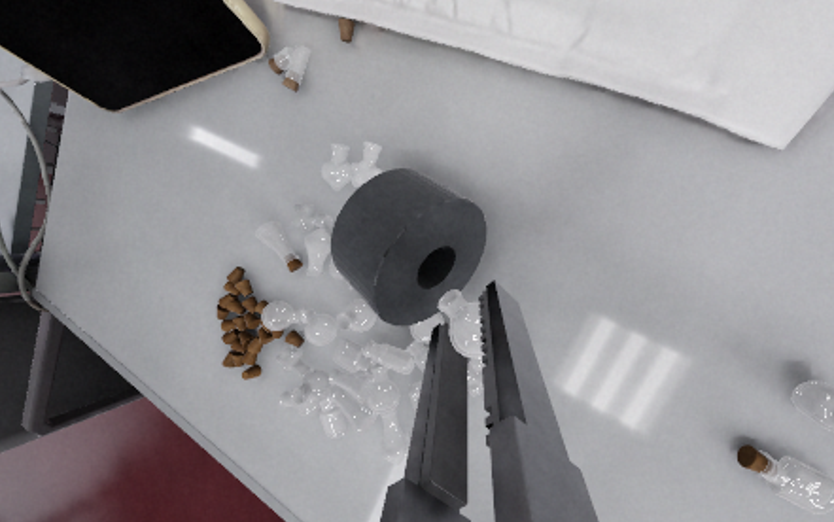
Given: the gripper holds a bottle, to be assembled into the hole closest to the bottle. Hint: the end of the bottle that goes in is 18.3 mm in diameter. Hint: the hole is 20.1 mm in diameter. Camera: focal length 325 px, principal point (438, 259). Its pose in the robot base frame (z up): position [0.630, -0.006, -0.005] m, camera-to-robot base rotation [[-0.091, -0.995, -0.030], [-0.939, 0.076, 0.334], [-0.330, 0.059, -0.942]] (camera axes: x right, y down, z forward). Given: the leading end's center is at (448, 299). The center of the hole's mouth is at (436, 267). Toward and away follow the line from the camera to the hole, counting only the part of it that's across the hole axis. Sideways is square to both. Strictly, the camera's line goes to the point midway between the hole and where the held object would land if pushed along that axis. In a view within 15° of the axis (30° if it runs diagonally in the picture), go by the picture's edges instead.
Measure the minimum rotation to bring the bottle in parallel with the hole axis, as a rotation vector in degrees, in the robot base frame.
[4, -1, 5]
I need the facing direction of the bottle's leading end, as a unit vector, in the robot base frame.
[0.60, 0.69, -0.41]
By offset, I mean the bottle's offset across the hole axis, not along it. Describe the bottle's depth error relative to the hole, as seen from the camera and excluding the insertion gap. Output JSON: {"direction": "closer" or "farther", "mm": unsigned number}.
{"direction": "closer", "mm": 4}
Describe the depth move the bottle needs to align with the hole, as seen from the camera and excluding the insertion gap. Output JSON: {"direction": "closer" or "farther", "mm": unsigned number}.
{"direction": "farther", "mm": 4}
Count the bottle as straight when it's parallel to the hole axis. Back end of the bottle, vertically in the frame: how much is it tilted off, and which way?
6°, down
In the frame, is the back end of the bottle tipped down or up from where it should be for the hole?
down
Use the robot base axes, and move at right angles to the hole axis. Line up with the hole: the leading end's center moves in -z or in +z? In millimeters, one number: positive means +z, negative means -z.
-5
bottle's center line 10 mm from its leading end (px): (465, 317)
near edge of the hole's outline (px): (425, 257)
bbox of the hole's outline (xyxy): [416, 246, 455, 289]
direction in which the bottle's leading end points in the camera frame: [-0.57, -0.57, 0.59]
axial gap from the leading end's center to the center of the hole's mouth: 15 mm
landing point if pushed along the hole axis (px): (422, 276)
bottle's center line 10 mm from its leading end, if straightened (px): (467, 315)
